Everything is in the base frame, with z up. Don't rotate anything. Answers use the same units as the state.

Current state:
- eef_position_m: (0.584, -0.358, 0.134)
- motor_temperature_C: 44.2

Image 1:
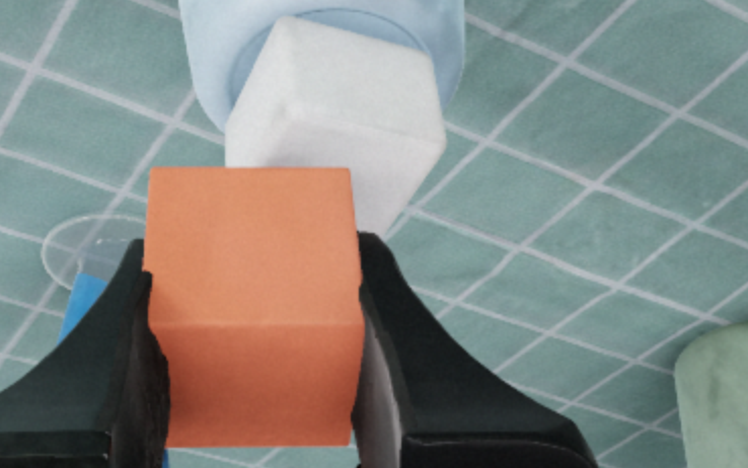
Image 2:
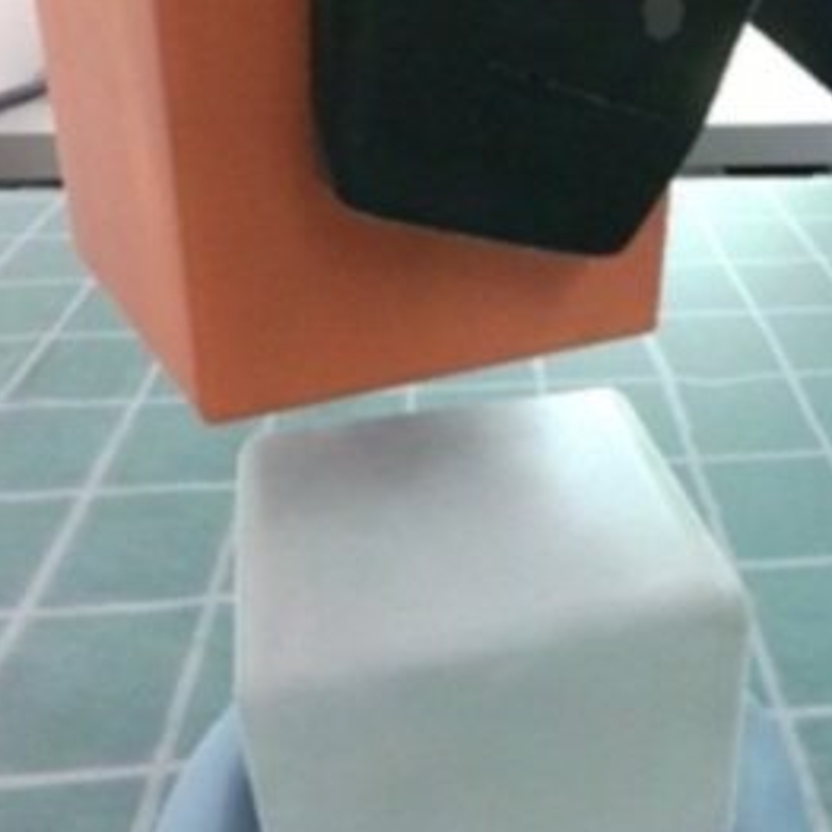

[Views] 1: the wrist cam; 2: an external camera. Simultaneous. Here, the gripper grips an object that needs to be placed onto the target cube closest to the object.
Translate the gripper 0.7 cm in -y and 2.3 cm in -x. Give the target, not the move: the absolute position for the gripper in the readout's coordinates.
(0.561, -0.365, 0.134)

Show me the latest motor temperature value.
44.2 C

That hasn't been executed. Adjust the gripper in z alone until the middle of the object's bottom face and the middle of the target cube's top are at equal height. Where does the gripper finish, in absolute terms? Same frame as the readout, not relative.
(0.584, -0.358, 0.123)
